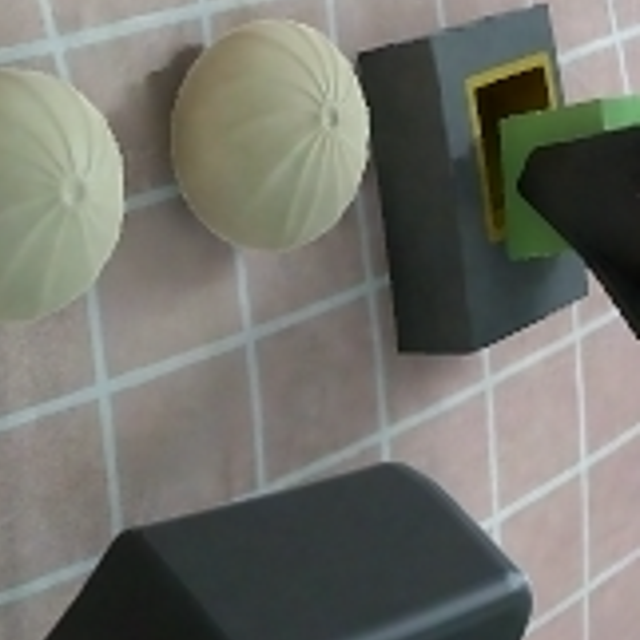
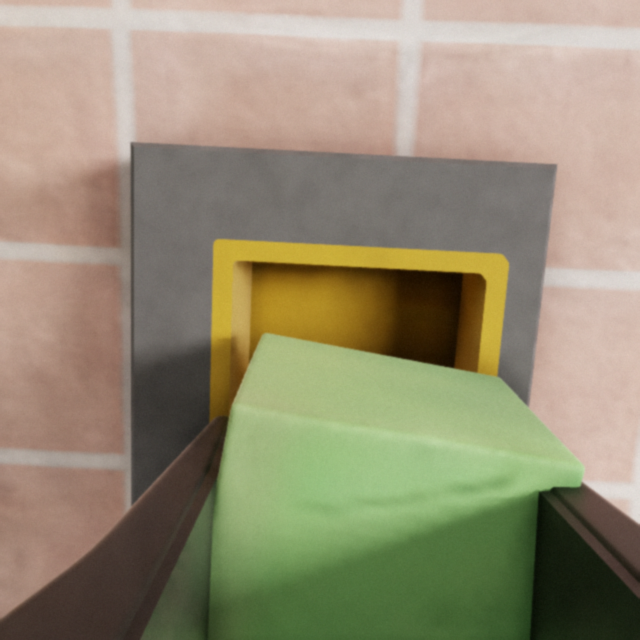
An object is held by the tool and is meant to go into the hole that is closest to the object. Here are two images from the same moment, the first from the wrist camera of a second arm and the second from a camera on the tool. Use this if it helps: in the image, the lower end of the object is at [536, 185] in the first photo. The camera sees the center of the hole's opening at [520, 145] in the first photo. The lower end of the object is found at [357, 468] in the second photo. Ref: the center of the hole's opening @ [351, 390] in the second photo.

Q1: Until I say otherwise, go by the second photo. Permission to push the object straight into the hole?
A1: No. Swing the object's back end 3 degrees to the left, pivoting on its leading end. Roll it 8 degrees anticlockwise, as seen from its back end. Move the object 0.7 mm to the left and 10.9 mm toward the viewer. Then push it straight in.
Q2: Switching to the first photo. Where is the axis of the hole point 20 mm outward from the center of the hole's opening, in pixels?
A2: [578, 136]
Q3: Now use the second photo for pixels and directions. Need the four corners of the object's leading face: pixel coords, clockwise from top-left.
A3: [262, 330], [501, 376], [444, 594], [219, 555]
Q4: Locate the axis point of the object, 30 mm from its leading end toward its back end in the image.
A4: [375, 586]
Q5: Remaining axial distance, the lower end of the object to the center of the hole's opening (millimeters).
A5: 2.3 mm
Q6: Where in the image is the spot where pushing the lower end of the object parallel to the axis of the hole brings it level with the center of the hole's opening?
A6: [357, 461]
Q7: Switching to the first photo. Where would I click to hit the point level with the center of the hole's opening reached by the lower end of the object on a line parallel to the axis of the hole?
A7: [529, 186]
